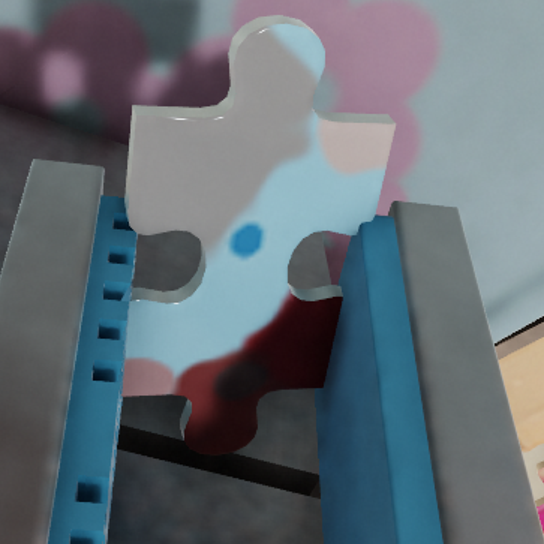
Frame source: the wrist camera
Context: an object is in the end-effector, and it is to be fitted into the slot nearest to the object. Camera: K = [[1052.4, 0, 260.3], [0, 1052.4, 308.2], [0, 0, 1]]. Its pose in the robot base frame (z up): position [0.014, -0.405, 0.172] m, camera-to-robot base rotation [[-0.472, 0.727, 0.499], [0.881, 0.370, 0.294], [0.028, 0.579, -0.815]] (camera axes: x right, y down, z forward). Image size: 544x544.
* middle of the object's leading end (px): (215, 449)
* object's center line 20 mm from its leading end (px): (243, 271)
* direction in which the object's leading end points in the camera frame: [-0.14, 0.83, 0.54]
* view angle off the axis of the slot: 50 degrees
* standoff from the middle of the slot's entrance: 3.1 mm
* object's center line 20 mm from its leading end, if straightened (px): (297, 286)
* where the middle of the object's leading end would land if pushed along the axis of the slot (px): (203, 471)
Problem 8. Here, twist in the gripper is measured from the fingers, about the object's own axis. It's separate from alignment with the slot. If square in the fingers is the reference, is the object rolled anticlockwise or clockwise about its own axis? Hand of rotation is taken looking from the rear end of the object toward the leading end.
anticlockwise
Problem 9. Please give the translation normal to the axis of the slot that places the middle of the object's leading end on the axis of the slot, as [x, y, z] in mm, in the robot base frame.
[-0.2, 1.7, -1.9]
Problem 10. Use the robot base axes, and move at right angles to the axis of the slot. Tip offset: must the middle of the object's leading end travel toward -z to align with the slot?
yes
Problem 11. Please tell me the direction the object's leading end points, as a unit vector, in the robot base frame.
[0.94, 0.34, 0.03]
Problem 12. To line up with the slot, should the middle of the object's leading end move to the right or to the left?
right
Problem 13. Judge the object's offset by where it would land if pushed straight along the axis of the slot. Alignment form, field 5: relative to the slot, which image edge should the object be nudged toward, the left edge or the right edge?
Right edge
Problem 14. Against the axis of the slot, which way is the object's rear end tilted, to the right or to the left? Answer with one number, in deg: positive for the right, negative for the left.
-14
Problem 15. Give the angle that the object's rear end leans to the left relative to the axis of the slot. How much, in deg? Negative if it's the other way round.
14
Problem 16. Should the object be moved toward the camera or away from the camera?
away from the camera
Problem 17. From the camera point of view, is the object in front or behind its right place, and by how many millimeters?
In front, 2.4 mm
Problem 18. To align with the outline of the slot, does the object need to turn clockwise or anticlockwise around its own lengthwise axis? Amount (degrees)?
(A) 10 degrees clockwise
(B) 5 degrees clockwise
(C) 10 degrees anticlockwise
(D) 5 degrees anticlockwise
A
